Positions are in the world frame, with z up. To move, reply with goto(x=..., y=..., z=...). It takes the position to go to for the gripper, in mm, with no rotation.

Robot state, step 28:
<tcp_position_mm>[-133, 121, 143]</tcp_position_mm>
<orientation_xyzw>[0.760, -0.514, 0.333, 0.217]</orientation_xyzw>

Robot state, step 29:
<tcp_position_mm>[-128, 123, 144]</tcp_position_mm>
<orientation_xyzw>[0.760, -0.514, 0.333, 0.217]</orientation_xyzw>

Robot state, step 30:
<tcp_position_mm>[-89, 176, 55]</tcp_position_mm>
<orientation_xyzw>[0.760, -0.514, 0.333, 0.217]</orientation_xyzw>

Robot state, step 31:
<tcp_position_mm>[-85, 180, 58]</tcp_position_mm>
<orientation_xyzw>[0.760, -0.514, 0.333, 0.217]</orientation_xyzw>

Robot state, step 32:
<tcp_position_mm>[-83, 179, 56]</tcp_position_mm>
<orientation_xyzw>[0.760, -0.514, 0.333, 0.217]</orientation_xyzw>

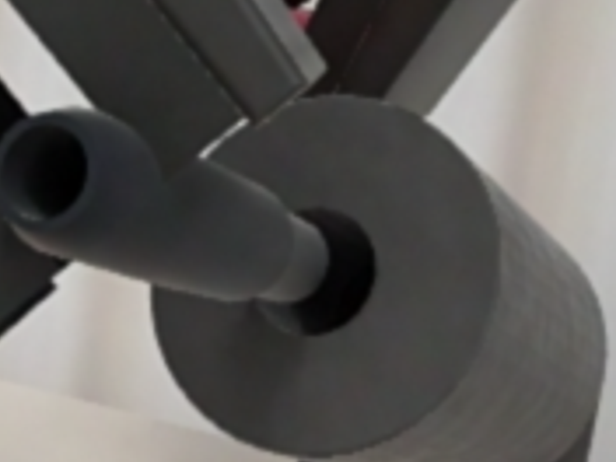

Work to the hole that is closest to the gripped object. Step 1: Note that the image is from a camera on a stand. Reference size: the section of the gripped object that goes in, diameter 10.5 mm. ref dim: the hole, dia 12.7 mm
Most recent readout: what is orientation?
[0.760, -0.514, 0.333, 0.217]
